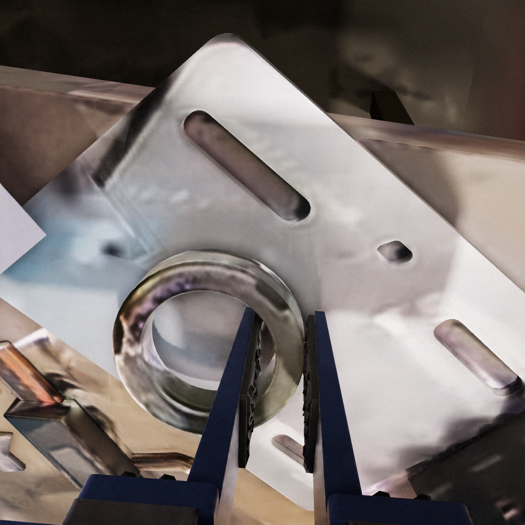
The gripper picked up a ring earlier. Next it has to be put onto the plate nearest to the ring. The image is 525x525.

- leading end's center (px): [214, 335]
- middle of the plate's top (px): [282, 325]
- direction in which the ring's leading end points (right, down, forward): [0.07, -0.31, 0.95]
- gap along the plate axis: 8.7 mm
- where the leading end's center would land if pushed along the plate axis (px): [218, 321]
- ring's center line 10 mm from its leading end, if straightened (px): [208, 352]

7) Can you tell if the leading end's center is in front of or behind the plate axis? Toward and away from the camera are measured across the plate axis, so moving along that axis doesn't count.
behind

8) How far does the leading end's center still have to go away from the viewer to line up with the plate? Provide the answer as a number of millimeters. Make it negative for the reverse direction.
-5.1

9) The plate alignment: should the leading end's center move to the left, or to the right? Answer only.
right

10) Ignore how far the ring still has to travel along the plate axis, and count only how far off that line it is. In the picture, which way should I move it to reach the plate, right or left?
right

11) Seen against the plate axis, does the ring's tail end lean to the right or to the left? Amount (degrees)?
0 degrees

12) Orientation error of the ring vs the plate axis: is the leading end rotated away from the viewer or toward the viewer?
away
